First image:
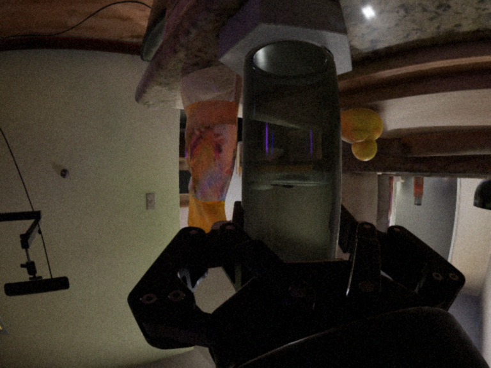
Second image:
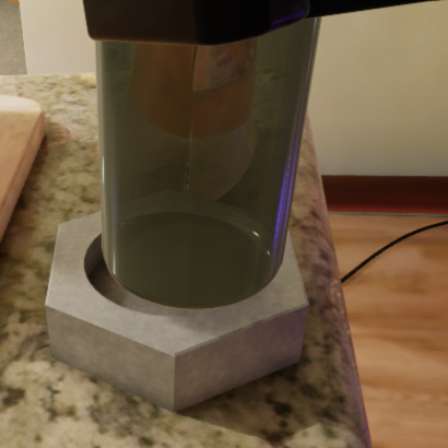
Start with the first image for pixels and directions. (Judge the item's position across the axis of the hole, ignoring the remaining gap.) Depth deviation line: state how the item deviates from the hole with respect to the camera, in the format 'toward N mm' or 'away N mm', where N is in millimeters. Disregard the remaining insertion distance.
toward 10.1 mm

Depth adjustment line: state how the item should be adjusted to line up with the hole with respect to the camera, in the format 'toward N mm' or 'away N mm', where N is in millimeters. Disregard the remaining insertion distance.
away 10.1 mm
